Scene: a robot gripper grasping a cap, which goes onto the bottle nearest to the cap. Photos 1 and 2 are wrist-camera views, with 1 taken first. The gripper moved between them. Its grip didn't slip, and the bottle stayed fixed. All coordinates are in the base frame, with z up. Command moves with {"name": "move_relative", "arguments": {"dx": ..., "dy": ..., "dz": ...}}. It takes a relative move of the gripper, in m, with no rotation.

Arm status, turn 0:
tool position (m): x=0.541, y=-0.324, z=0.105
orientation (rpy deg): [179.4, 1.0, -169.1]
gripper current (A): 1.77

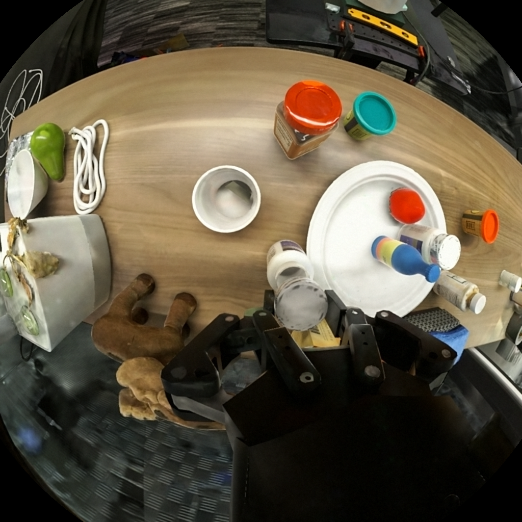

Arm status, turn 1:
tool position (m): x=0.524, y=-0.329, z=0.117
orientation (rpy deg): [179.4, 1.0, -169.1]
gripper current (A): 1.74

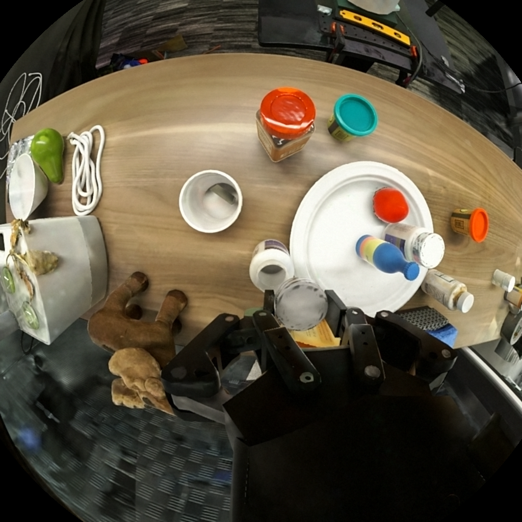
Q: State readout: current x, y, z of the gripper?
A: x=0.524, y=-0.329, z=0.117

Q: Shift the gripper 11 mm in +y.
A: {"name": "move_relative", "arguments": {"dx": 0.000, "dy": 0.011, "dz": 0.000}}

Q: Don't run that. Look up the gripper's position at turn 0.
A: x=0.541, y=-0.324, z=0.105
